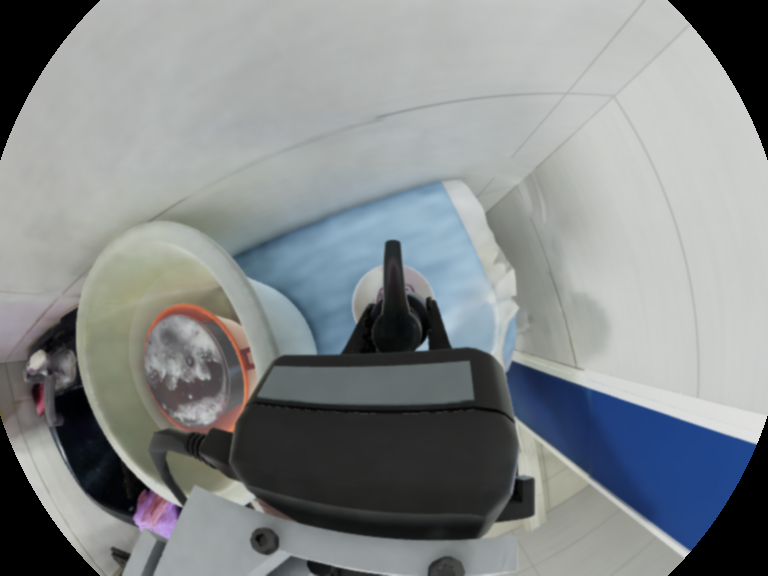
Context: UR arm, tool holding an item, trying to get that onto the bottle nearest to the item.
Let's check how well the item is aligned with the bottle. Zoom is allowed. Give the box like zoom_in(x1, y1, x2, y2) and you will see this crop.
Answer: zoom_in(330, 240, 470, 380)
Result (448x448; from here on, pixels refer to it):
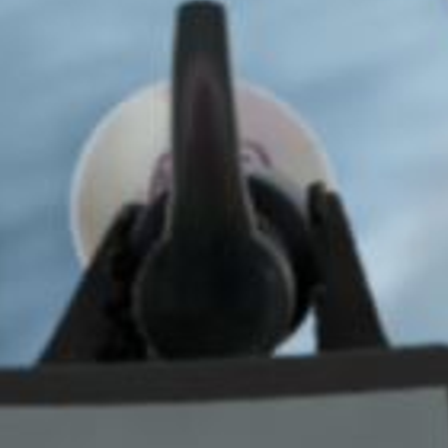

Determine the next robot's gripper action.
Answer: Swing the item's back end 12.3° right and 6.1° up in the image, pivoting on its leading end. Move the item 3.3 mm left and 8.8 mm up in the image. Then guide it straight on.
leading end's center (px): (237, 251)
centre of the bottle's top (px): (216, 200)
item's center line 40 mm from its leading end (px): (195, 299)
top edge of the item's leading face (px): (236, 160)
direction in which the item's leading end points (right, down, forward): [0.20, -0.04, 0.98]
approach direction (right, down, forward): [-0.01, 0.06, 1.00]

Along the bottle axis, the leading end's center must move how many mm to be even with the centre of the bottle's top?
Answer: Can't tell exactly when looking along the axis: about 3 to 20 mm. A look from the side would settle it.
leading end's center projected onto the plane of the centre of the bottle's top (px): (234, 249)
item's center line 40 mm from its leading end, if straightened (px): (264, 265)
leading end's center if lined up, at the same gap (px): (218, 199)
